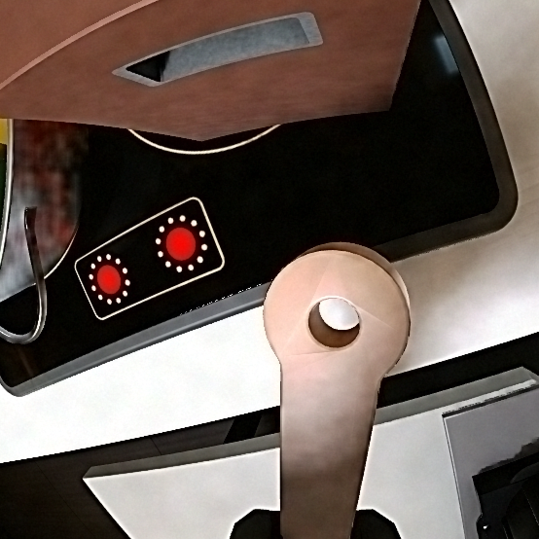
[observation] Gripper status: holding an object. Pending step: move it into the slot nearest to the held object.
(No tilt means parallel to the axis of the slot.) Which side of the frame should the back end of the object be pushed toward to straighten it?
Right
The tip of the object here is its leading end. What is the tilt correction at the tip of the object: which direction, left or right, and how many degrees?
Left, 11°
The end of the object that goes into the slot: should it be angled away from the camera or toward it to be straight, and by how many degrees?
Away from the camera, 2°
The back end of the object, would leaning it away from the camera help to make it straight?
No
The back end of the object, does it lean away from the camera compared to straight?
Yes
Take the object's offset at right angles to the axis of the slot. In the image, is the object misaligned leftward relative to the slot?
No
